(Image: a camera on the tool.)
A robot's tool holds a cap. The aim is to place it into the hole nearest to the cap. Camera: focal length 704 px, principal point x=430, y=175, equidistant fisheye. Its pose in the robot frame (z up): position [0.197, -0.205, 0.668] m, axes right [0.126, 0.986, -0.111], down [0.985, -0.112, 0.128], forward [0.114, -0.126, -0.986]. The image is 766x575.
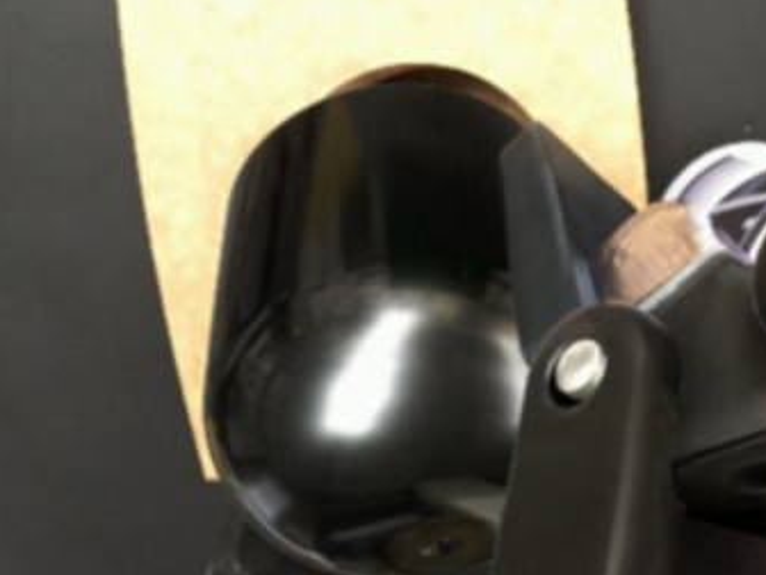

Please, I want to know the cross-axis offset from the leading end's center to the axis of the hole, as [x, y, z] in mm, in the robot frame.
[0.4, 0.3, 0.0]
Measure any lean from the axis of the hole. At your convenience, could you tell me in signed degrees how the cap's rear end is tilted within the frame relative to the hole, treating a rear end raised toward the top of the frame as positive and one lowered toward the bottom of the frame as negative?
-27.2°
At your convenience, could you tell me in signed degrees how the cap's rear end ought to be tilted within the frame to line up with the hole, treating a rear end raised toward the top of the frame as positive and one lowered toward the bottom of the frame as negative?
+27.2°
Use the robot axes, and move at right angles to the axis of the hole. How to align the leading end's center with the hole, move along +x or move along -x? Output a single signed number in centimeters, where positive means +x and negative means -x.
0.0
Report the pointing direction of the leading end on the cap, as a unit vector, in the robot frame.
[-0.48, -0.16, -0.86]
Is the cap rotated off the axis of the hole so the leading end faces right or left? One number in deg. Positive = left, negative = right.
12.5
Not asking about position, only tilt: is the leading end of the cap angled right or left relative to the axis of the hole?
Left
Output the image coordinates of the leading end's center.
x=396, y=234
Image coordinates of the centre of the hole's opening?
x=416, y=212
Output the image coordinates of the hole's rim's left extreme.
x=275, y=208
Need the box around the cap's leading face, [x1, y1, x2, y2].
[226, 82, 561, 347]
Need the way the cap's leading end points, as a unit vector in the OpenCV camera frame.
[-0.12, -0.57, 0.82]
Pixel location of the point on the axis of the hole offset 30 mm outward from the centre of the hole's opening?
x=389, y=249
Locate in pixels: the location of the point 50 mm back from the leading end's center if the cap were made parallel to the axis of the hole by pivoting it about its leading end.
x=306, y=352
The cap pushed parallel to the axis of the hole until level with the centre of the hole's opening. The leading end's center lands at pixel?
x=414, y=210
